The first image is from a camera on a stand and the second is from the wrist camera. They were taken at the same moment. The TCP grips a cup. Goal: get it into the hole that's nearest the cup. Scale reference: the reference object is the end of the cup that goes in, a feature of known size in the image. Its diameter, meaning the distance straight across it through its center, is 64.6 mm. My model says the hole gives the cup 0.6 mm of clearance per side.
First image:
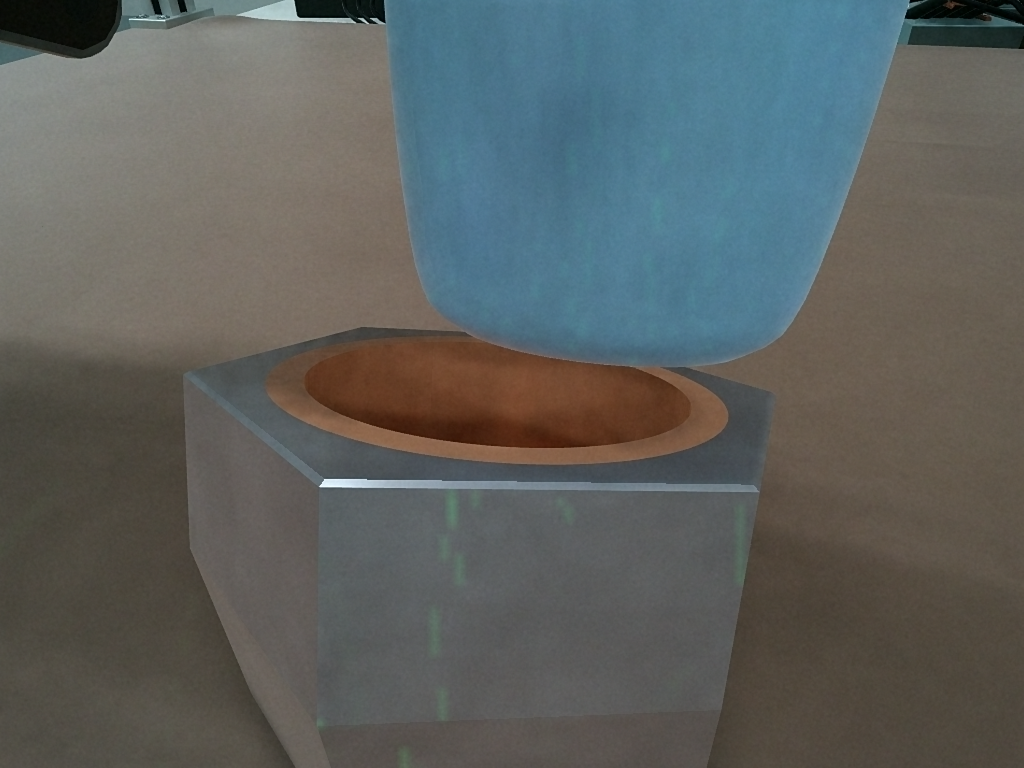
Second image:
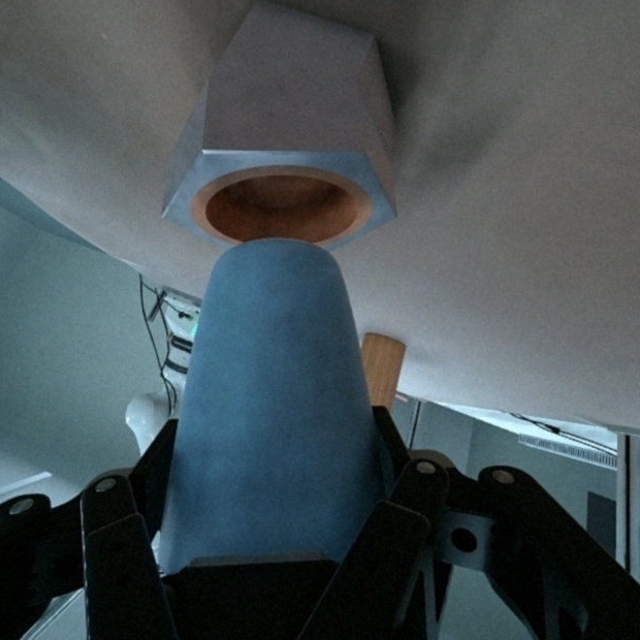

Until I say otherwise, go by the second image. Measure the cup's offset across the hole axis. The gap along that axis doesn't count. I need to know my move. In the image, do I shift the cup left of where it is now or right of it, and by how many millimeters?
Right of it, 2.9 mm
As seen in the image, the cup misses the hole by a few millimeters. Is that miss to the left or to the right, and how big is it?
To the left, 2.9 mm
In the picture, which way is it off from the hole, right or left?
left
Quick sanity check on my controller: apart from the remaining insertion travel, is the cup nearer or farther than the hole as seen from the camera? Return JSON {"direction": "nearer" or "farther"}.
{"direction": "farther"}
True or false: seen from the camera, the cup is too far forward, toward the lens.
False
